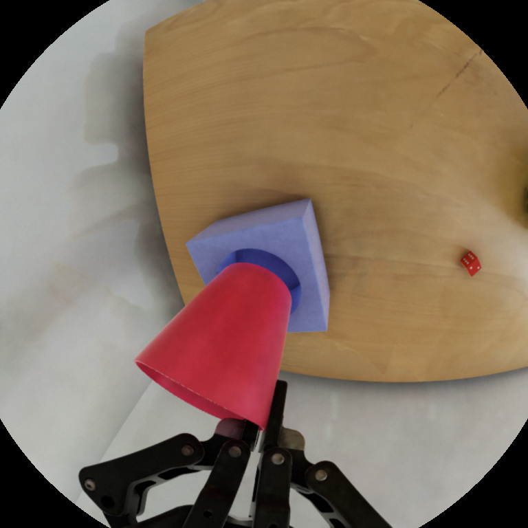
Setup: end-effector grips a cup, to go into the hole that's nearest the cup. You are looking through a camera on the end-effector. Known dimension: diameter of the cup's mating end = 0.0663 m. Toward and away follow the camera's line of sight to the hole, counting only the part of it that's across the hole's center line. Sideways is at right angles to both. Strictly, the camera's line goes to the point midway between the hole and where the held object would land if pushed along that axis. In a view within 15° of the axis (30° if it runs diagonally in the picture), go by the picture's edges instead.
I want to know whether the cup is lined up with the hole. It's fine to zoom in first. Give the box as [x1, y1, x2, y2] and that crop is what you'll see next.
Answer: [130, 210, 360, 440]
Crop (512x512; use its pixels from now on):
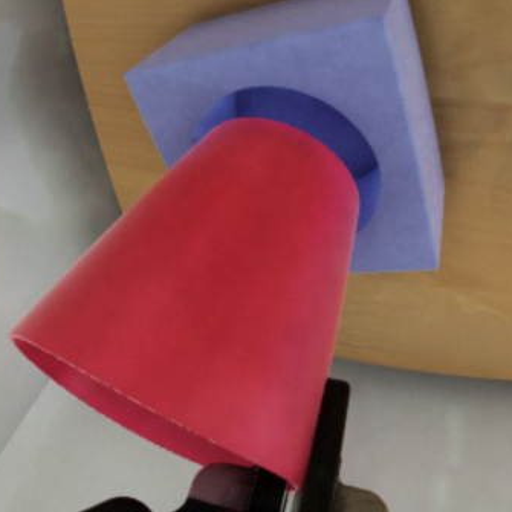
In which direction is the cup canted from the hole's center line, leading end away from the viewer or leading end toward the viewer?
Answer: toward
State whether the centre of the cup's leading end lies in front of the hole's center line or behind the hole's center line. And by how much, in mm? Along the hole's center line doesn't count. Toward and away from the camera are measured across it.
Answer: 0.4 mm in front
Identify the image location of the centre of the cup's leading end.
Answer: (275, 186)
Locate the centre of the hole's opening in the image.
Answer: (281, 176)
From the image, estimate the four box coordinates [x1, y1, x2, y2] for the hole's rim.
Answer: [192, 86, 381, 248]
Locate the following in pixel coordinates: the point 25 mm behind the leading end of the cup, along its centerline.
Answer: (244, 244)
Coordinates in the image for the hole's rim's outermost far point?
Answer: (251, 233)
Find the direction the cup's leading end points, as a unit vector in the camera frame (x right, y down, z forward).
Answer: [0.33, -0.60, 0.73]
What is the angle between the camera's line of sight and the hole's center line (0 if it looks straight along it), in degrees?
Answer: 41.6
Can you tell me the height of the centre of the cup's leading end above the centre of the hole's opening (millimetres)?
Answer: 6.3
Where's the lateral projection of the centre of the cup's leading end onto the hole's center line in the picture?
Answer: (275, 187)
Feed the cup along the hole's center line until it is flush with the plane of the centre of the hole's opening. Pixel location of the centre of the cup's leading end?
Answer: (281, 175)
